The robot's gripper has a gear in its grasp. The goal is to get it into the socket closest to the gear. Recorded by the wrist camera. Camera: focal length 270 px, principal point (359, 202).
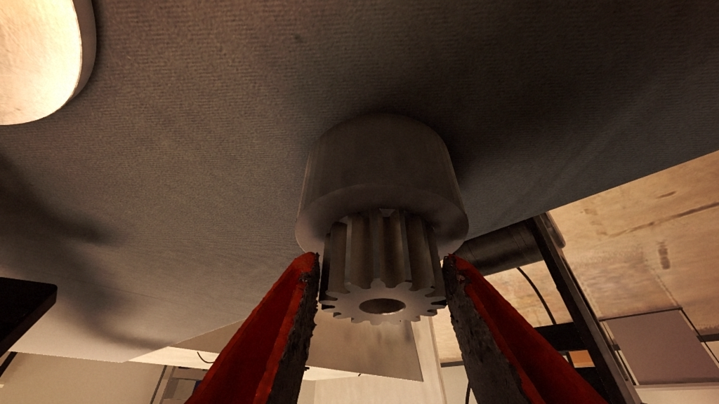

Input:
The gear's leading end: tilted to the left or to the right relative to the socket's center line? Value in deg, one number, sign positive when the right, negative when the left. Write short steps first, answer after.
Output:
Leading end at (379, 240)
20 mm back along its center line: (381, 290)
If it were straight, that would be at (381, 291)
The difference has a component of 0.1 px to the left
At about 2.9 px/mm, that's 0.1 / 2.9 = 0.0 mm
Its back end leans asin(0.0 / 20) = 0° that way
Answer: 0
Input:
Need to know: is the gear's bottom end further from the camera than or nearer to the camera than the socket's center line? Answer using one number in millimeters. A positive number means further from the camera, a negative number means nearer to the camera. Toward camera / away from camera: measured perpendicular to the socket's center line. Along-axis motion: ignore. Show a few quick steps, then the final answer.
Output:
Leading end at (379, 240), socket at (380, 240)
Gap along the axis ≈ 2.0 mm
Pushed straight in, it lands at (379, 236)
Its miss has a component of 4.3 px nearer to the camera
Scale that way ≈ 1.28 px/mm
Offset = 4.3 / 1.28 = 3.4 mm
Answer: -3.4
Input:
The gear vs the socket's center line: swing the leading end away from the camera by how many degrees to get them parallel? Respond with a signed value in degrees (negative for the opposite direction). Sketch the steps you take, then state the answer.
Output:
If it were straight, the gear would be seen about 60° from end-on
It's seen about 58° from end-on
Its back end leans 60 - 58 = 2° nearer to the camera, so its leading end points further from the camera
Answer: -2
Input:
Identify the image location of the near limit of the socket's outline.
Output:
(379, 208)
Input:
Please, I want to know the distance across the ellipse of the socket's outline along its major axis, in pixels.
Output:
108
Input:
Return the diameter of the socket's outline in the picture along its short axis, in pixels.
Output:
55
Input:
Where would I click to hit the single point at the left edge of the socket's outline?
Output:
(327, 242)
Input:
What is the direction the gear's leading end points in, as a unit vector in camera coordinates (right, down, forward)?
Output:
[0.01, -0.76, 0.64]
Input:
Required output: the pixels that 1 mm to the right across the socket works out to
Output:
2.5
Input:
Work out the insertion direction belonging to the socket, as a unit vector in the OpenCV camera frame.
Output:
[0.01, -0.78, 0.62]
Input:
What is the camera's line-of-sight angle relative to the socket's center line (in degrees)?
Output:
60
